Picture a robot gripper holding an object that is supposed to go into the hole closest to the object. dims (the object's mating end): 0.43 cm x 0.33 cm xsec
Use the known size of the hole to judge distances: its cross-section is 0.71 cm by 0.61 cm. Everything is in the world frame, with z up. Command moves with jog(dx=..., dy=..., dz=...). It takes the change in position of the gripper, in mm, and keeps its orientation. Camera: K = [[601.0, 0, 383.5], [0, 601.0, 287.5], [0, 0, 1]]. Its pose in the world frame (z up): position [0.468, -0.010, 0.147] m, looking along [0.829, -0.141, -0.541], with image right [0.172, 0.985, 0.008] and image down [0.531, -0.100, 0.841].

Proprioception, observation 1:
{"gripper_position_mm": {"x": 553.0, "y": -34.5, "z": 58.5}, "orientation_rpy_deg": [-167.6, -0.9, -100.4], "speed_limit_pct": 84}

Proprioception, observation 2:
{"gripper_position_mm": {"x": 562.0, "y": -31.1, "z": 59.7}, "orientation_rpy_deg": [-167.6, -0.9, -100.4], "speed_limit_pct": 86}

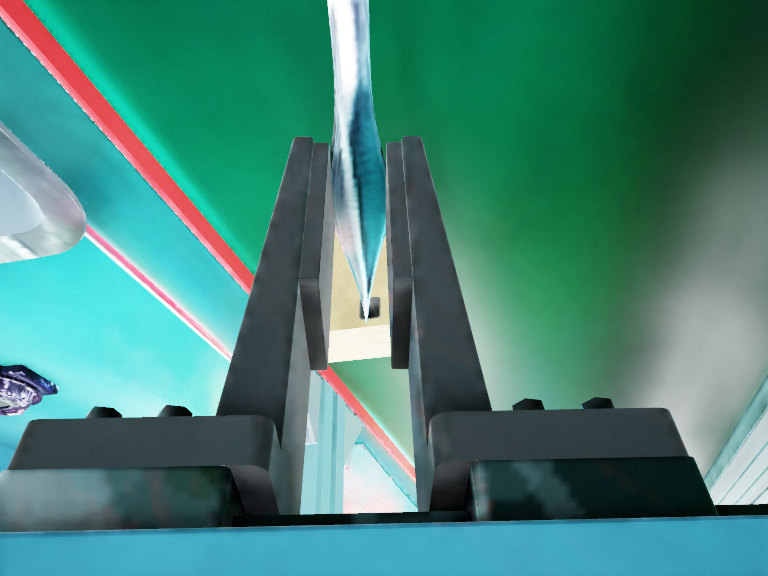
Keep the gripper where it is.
jog(dx=0.0, dy=0.0, dz=0.0)
